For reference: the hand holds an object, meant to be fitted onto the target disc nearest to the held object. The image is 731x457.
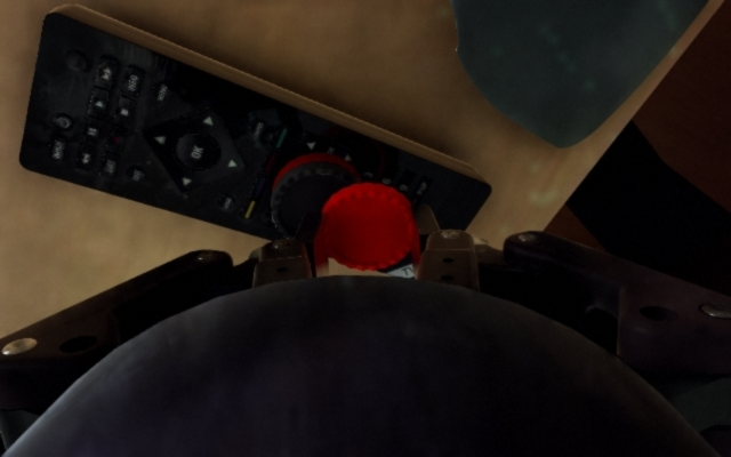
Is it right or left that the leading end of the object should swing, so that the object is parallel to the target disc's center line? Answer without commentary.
left

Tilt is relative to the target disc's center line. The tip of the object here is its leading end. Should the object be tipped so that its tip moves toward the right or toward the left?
Its tip should move toward the left.

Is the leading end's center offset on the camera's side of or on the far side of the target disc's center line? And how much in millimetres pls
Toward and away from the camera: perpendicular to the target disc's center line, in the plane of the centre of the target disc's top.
4.2 mm to the far side

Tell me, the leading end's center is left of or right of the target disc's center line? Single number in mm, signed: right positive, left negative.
15.5
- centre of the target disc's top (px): (319,210)
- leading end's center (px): (367,222)
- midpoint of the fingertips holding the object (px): (368,235)
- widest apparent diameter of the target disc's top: 95 px
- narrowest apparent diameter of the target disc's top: 78 px
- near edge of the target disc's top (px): (308,170)
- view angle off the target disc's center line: 33.8 degrees
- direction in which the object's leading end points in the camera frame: [-0.02, -0.59, 0.81]
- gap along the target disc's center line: 7.9 mm
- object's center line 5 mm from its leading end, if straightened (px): (370,231)
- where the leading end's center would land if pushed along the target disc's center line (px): (364,210)
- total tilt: 8.2 degrees
